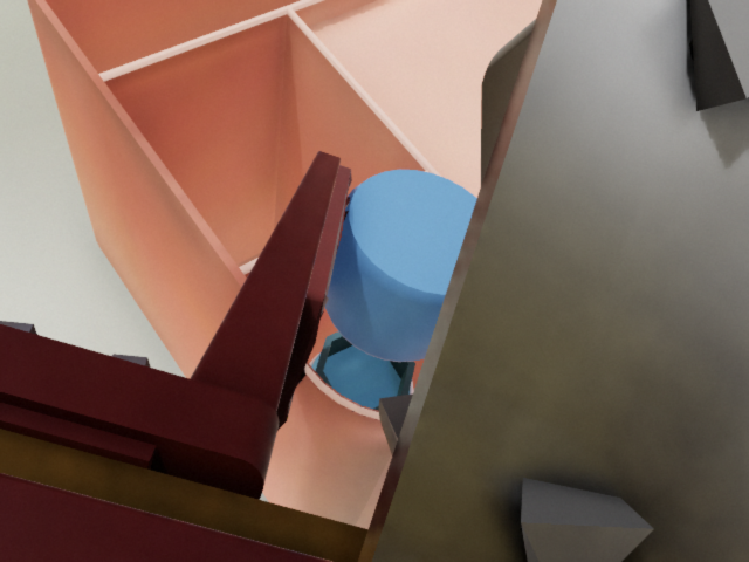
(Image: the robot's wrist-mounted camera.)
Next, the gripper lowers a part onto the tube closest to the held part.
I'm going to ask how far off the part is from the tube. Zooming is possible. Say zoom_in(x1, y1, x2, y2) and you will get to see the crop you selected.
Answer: zoom_in(210, 180, 560, 530)
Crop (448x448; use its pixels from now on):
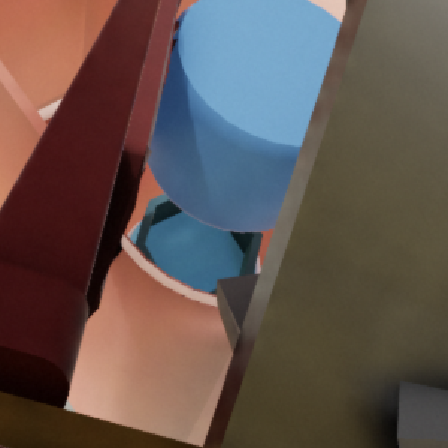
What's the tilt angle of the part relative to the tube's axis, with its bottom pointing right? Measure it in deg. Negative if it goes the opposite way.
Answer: -4
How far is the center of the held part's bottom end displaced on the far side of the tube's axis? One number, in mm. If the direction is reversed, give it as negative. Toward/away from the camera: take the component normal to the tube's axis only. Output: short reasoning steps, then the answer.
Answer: Bottom at (229, 158), tube at (200, 239)
Gap along the axis ≈ 22.9 mm
Pushed straight on, it lands at (204, 226)
Its miss has a component of 13.5 px farther from the camera
Scale that way ≈ 5.65 px/mm
Offset = 13.5 / 5.65 = 2.4 mm
Answer: +2.4
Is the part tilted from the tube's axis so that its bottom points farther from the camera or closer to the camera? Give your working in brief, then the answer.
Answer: If it were straight, the part would be seen about 31° from end-on
It's seen about 40° from end-on
Its rear end leans 40 - 31 = 9° farther from the camera, so its bottom points closer to the camera
Answer: closer
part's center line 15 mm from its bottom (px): (263, 91)
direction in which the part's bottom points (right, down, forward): [-0.28, 0.60, 0.75]
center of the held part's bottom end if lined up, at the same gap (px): (224, 172)
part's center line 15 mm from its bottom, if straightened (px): (250, 102)
